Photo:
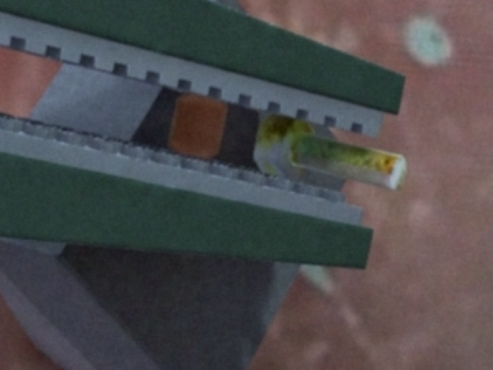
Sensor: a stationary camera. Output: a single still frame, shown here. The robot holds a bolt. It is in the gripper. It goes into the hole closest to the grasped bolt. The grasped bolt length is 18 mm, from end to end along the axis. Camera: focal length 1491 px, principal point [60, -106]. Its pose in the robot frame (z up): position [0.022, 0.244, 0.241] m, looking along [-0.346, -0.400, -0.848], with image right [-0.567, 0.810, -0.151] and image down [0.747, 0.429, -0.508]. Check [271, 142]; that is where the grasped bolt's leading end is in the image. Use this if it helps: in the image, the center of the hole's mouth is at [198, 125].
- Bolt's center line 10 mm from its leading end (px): [342, 156]
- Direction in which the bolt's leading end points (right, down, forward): [-0.76, -0.06, 0.65]
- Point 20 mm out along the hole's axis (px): [324, 149]
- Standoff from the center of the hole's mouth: 12 mm
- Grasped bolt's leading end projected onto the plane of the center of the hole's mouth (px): [200, 129]
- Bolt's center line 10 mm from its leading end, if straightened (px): [337, 155]

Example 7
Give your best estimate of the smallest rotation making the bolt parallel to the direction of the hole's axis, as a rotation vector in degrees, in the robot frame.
[6, 2, -2]

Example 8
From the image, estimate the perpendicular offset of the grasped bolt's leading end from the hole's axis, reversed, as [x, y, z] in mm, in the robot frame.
[0.0, -0.4, 0.6]

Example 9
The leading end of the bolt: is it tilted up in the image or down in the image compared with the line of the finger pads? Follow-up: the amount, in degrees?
Down, 3°

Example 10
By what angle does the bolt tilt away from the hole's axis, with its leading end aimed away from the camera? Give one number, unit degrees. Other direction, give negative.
-7

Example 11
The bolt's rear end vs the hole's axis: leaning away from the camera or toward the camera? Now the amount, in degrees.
Away, 7°
